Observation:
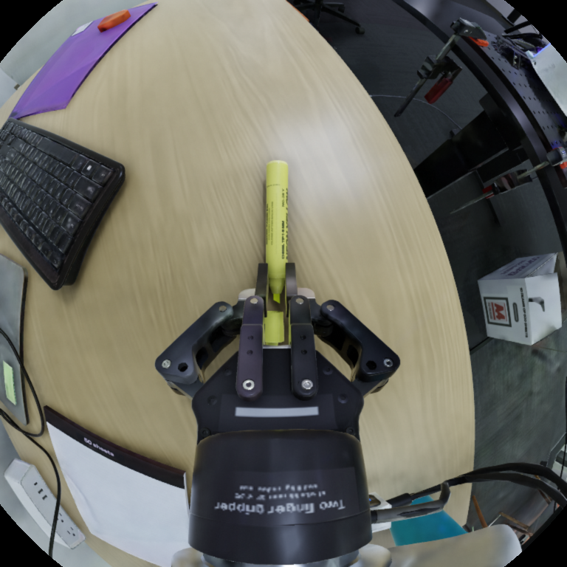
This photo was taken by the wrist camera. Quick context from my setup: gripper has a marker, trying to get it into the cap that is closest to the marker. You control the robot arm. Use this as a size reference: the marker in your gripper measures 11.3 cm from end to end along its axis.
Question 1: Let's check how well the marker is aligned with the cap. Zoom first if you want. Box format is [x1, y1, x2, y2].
[230, 230, 330, 330]
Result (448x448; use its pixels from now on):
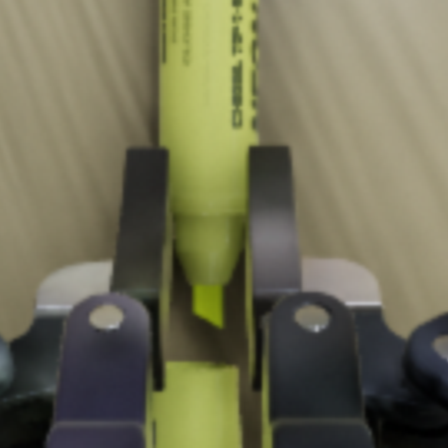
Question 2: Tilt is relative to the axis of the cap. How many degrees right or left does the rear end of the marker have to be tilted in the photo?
3.3° right.
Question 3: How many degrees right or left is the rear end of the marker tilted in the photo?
3.3° left.
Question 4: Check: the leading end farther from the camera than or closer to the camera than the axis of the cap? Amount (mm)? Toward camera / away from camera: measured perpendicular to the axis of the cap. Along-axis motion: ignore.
Unclear from this view: probably between 7.0 mm closer and 20.0 mm farther. I'd look again from closer, or from another side.
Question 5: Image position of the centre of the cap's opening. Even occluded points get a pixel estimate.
[194, 365]
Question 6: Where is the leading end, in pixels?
[214, 327]
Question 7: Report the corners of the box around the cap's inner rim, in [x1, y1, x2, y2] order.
[156, 361, 232, 369]
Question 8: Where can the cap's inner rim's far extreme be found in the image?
[195, 362]
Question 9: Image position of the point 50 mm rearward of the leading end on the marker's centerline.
[214, 36]
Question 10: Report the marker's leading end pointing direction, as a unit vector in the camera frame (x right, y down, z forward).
[0.00, 1.00, 0.04]
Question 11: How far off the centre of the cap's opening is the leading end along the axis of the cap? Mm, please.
6.7 mm
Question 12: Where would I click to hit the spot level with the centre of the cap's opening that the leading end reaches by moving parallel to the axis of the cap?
[211, 365]
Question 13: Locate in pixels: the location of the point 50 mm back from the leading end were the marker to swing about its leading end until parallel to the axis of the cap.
[230, 40]
